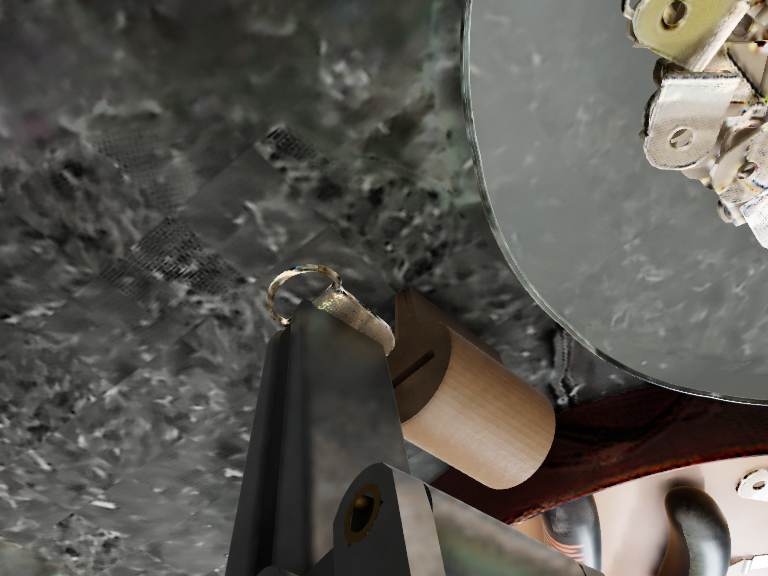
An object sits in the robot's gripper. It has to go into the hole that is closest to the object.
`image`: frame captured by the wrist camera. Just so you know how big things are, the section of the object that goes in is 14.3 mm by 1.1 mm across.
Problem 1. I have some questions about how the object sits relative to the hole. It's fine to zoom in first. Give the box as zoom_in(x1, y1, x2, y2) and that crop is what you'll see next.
zoom_in(230, 230, 490, 490)
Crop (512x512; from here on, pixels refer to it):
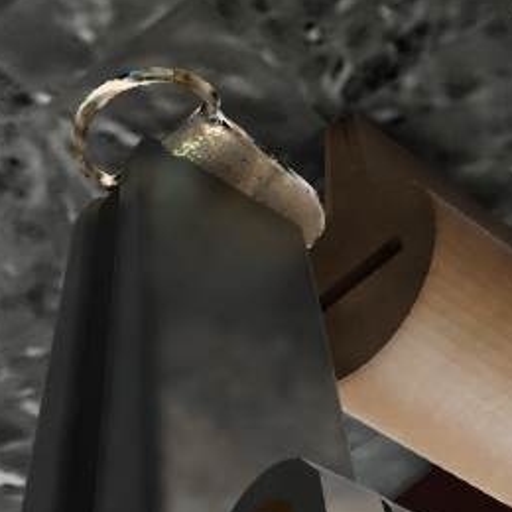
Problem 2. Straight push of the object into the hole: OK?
No. Tilt the object's rear end 4.7 deg toward the bottom of the picture, pivoting on its leading end. Then push it straight in.
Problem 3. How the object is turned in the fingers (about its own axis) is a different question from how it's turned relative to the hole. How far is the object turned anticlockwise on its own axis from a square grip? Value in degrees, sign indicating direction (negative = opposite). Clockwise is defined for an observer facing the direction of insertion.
-7.2
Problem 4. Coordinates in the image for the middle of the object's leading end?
[300, 251]
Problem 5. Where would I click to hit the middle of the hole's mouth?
[352, 279]
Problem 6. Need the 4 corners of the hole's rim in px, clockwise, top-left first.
[304, 307], [401, 231], [403, 248], [305, 325]
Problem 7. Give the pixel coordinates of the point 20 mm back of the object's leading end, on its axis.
[167, 148]
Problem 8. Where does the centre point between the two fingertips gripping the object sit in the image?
[190, 241]
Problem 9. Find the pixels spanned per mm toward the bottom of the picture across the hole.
8.8
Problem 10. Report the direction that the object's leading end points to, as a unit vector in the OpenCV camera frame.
[0.70, 0.59, 0.41]
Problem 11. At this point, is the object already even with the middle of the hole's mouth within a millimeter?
No
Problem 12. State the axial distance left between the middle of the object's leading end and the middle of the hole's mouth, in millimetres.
8
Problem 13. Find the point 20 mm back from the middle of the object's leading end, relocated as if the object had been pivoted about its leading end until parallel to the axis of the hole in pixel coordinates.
[159, 162]
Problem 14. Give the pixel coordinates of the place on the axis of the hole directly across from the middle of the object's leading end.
[302, 247]
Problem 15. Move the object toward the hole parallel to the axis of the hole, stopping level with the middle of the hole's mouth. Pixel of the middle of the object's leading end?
[350, 283]
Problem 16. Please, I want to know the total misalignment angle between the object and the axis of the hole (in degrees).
4.9
